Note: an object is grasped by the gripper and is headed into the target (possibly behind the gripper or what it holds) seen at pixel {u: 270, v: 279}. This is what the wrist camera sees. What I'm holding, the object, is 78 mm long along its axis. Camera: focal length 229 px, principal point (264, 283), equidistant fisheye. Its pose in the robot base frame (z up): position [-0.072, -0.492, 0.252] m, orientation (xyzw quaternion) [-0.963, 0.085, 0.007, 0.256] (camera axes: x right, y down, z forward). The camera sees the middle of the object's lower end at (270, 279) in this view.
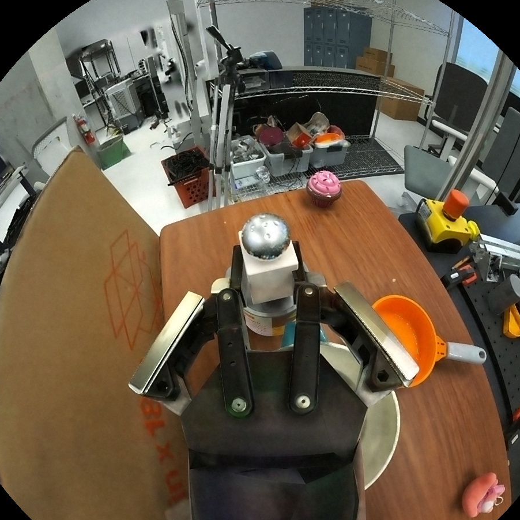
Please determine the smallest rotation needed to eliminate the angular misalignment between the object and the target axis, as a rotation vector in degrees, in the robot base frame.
[-11, 2, 0]

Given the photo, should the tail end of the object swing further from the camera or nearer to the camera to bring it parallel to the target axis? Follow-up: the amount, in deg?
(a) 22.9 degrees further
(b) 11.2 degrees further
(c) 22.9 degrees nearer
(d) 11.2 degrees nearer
b

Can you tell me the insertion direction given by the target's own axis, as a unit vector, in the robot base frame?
[0.00, 0.00, -1.00]

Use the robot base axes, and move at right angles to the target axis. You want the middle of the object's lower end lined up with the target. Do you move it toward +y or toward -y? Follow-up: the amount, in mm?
2.6 mm +y

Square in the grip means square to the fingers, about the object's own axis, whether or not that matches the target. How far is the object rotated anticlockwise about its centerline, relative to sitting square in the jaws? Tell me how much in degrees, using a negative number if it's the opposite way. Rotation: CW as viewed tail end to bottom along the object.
10.2

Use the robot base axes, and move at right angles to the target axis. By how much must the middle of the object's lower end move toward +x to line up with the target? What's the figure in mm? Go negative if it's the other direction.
0.4

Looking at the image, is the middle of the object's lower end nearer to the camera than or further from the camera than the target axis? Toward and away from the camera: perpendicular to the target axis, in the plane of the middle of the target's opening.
Nearer

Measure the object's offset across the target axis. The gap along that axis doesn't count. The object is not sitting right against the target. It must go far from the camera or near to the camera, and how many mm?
Far from the camera, by 2.7 mm.

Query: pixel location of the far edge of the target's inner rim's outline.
(268, 250)

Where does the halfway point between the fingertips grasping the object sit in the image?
(266, 252)

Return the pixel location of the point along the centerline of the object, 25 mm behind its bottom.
(269, 267)

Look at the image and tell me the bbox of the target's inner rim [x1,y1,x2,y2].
[234, 250, 306, 312]

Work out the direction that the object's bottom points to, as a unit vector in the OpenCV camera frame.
[0.06, 0.31, 0.95]

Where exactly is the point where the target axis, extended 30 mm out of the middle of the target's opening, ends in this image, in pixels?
(268, 257)

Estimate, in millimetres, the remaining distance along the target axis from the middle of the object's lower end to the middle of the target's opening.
4.2 mm

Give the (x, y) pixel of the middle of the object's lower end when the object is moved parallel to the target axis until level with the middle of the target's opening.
(270, 281)

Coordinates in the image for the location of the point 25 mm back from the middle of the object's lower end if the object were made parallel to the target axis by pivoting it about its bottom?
(268, 261)

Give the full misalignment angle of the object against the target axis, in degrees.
11.2
